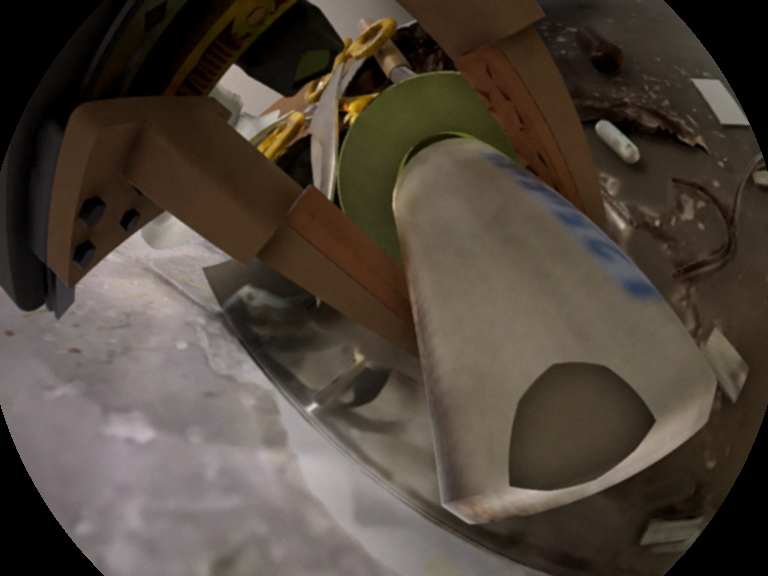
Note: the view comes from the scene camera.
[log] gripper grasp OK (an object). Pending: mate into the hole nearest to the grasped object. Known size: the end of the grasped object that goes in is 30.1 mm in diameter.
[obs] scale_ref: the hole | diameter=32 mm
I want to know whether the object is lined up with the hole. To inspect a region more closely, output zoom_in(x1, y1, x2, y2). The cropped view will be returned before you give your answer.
zoom_in(250, 100, 710, 560)
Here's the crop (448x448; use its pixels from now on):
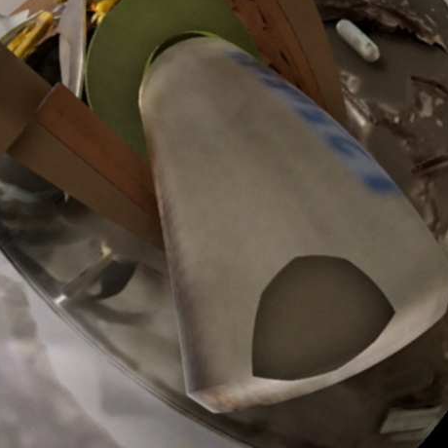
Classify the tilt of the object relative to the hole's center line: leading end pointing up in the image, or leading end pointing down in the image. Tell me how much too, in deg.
up, 11°
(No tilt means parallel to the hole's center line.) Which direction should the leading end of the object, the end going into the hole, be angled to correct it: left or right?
right
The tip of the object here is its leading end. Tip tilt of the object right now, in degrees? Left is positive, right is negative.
+10°
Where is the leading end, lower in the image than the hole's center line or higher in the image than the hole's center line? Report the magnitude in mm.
lower, 0.2 mm
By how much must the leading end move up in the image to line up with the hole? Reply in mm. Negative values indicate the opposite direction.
0.2
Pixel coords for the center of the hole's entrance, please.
[197, 84]
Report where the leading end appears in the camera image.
[201, 97]
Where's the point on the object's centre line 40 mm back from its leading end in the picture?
[274, 235]
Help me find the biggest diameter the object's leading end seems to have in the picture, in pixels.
122 px
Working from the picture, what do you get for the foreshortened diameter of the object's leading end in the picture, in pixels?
110 px
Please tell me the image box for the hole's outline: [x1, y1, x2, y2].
[142, 31, 249, 134]
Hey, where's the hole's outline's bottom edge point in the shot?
[192, 135]
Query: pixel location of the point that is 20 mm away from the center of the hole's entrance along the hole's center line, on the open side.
[205, 100]
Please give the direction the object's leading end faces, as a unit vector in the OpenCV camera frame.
[-0.03, -0.67, 0.74]
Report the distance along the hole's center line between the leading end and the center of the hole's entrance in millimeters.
Unclear from nearly end-on: probably 13 to 24 mm. A side view would settle it.
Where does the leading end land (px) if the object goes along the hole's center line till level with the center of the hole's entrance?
[195, 85]
